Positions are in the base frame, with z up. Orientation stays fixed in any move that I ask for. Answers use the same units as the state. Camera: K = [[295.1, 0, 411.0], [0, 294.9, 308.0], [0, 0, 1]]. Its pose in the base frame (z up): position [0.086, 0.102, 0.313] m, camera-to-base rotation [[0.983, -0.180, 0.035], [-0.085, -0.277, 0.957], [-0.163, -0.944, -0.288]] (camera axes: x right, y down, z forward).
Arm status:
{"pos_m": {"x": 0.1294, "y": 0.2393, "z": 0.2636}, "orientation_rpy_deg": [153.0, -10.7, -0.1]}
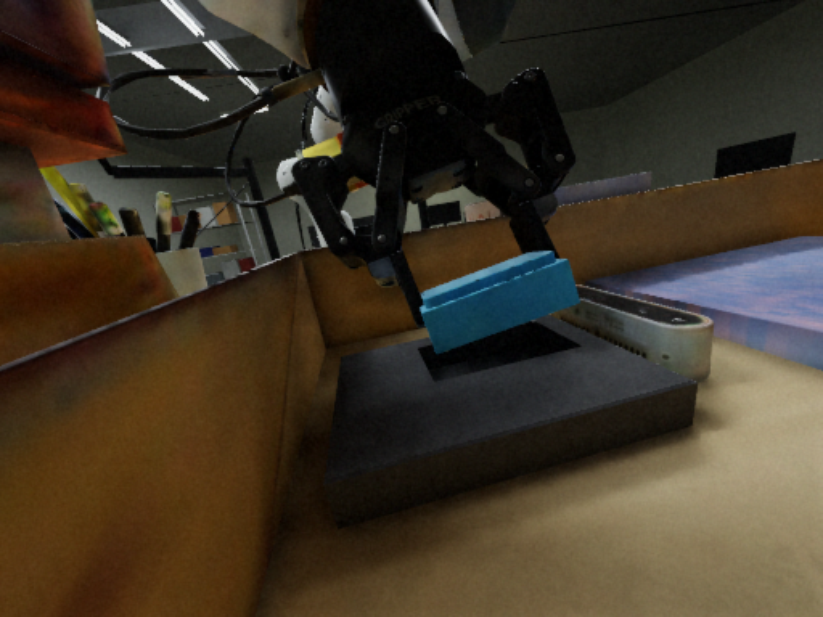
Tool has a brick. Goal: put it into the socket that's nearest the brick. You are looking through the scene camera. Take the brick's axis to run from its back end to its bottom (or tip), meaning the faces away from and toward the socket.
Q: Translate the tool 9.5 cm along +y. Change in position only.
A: {"x": 0.0000, "y": 0.0950, "z": 0.0000}
